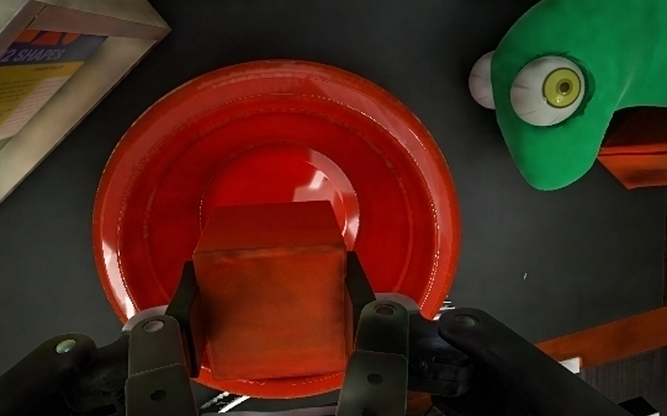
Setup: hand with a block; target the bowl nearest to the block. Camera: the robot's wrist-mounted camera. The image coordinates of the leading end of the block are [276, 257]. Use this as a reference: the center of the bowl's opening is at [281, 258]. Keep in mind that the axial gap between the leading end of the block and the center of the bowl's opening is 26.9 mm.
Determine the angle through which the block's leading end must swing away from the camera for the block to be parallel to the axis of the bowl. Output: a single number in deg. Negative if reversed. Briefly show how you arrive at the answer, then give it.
Leading end at [276, 257]
30 mm back along its center line: [275, 293]
If it were straight, that would be at [276, 294]
The difference has a component of 1.3 px toward the camera
At about 2.5 px/mm, that's 1.3 / 2.5 = 0.5 mm
Its rear end leans asin(0.5 / 30) = 1° that way, so its leading end points away from the camera
Answer: -1

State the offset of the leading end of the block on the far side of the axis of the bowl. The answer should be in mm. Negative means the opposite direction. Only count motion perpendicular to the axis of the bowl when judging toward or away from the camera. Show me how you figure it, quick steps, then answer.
Leading end at [276, 257], bowl at [281, 258]
Gap along the axis ≈ 26.9 mm
Pushed straight in, it lands at [275, 233]
Its miss has a component of 25.6 px toward the camera
Scale that way ≈ 1.94 px/mm
Offset = 25.6 / 1.94 = 13.2 mm
Answer: -13.2

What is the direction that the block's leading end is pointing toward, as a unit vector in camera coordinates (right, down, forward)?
[-0.06, -0.39, 0.92]
